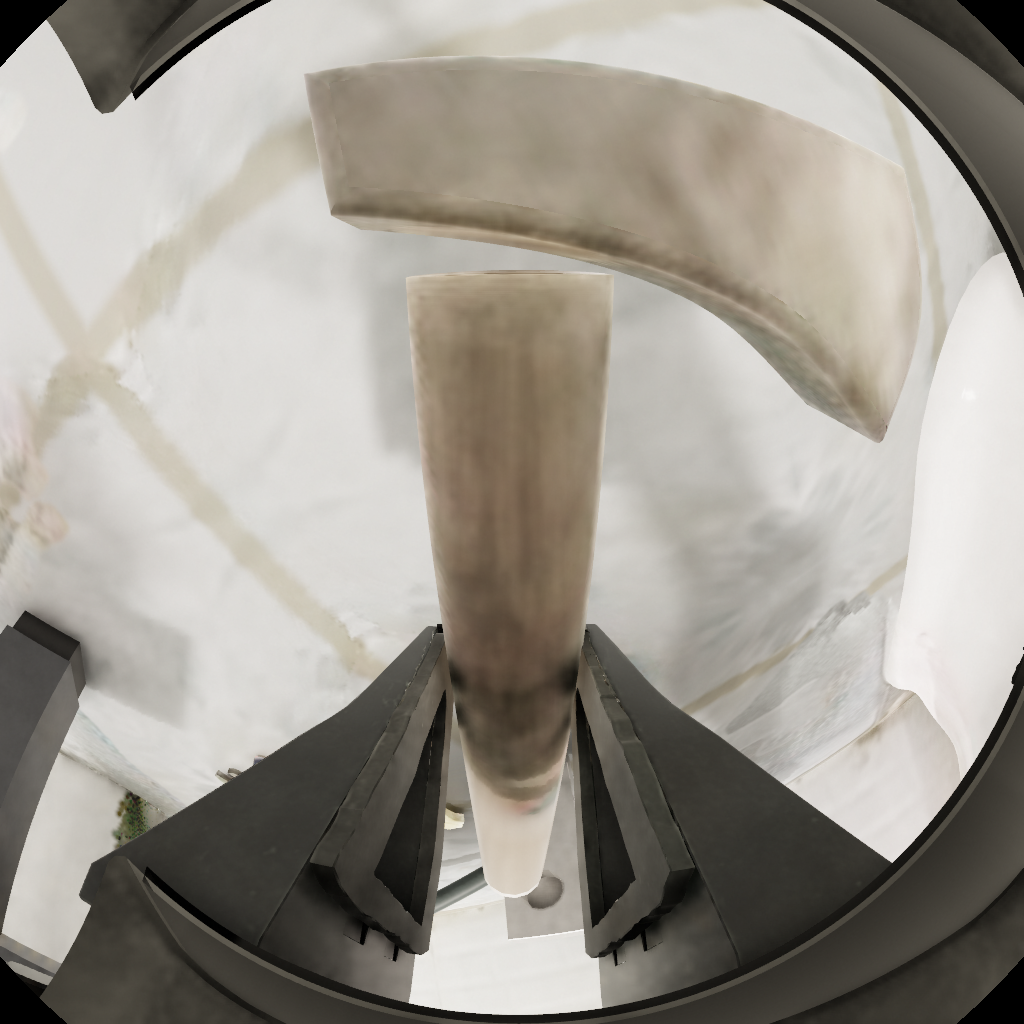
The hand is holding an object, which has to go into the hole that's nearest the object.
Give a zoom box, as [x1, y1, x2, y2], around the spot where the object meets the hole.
[370, 744, 650, 1024]
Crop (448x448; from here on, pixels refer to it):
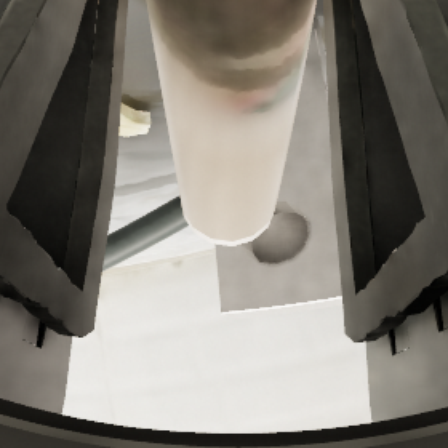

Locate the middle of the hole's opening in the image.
(273, 231)

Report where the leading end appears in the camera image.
(228, 205)

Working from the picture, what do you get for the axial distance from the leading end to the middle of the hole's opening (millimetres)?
82.5

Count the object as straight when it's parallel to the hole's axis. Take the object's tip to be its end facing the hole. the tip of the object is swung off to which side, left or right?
left

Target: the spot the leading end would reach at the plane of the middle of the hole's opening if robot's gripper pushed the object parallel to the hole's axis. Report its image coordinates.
(282, 248)

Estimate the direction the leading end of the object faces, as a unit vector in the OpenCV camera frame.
[0.03, 0.86, 0.50]

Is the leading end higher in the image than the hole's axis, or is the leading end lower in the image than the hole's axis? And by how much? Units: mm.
7.1 mm lower

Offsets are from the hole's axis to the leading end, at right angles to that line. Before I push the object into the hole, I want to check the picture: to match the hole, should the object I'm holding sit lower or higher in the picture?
higher

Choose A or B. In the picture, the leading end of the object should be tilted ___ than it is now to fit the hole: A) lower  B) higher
B

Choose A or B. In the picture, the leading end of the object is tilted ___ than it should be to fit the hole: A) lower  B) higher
A
